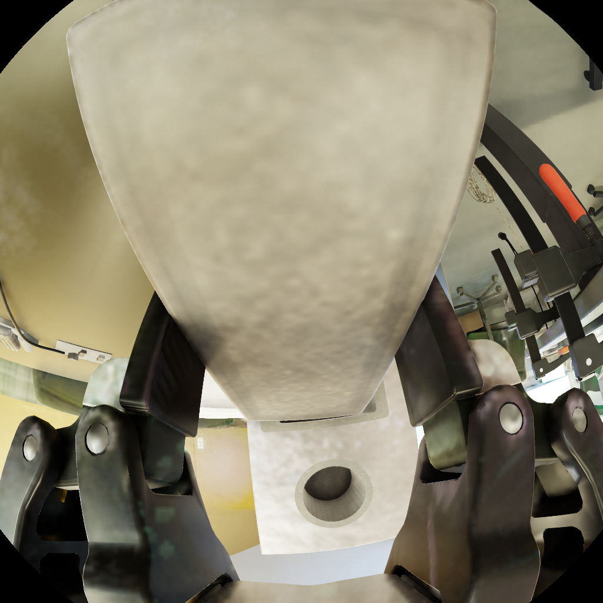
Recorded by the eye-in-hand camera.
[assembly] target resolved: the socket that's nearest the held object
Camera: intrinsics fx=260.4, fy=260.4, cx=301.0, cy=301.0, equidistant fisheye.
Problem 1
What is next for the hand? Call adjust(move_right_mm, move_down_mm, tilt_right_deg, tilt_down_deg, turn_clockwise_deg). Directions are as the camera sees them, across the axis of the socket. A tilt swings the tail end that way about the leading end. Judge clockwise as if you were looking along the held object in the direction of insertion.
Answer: adjust(10.3, -1.3, 2, 15, -2)
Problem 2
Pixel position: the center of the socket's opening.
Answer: (322, 390)
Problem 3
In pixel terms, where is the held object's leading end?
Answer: (302, 389)
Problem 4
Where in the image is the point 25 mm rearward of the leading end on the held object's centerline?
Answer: (300, 363)
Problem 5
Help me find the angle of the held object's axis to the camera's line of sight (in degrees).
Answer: 21.7
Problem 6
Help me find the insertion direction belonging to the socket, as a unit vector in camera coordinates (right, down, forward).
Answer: [0.00, 0.44, 0.90]
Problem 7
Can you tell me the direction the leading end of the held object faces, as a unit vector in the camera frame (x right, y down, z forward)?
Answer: [0.03, 0.65, 0.76]
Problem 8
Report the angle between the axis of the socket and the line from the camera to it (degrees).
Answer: 7.8
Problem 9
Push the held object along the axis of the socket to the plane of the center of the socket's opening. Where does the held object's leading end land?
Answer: (302, 392)
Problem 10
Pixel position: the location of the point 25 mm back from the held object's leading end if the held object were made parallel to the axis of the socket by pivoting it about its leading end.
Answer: (302, 381)
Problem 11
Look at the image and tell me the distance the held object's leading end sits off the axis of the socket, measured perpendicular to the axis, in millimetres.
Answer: 10.4
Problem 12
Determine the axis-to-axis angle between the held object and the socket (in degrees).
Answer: 15.1
